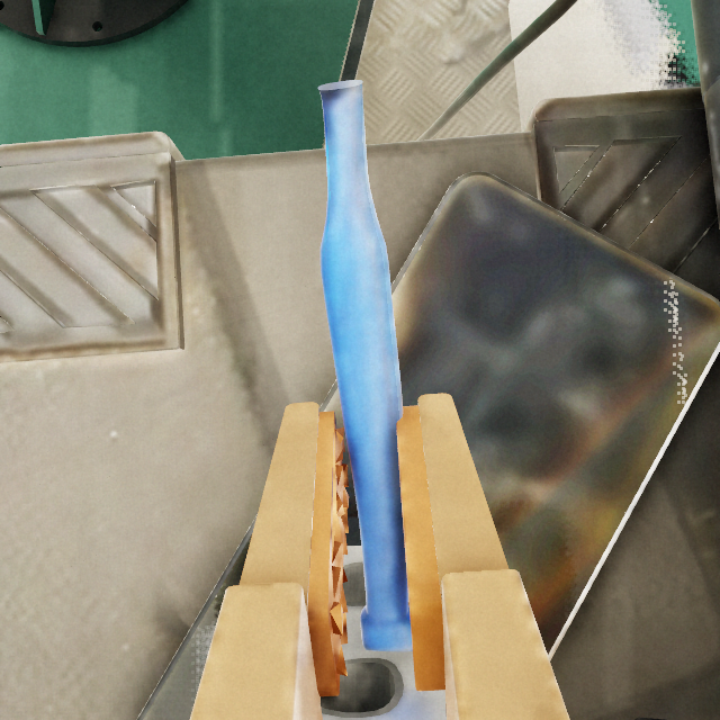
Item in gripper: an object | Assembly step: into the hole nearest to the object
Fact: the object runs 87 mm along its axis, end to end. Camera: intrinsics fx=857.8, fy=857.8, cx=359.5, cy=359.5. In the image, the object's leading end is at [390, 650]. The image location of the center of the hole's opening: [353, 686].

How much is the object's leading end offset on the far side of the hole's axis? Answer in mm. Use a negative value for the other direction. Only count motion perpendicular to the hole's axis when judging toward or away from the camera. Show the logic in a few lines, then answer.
Leading end at [390, 650], hole at [353, 686]
Gap along the axis ≈ 4.8 mm
Pushed straight in, it lands at [392, 672]
Its miss has a component of 10.2 px farther from the camera
Scale that way ≈ 5.07 px/mm
Offset = 10.2 / 5.07 = 2.0 mm
=> 2.0
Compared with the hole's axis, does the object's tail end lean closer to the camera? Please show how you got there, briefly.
If it were straight, the object would be seen about 44° from end-on
It's seen about 39° from end-on
Its tail end leans 44 - 39 = 5° closer to the camera, so its leading end points farther from the camera
=> Yes
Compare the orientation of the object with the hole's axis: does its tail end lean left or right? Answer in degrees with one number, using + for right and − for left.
-1
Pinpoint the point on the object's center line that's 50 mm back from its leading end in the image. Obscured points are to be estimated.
[364, 383]
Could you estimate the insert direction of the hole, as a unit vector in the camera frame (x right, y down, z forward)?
[0.08, 0.88, 0.46]
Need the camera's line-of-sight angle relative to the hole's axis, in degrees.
42°
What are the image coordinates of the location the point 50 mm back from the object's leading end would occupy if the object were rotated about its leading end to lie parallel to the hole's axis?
[366, 365]
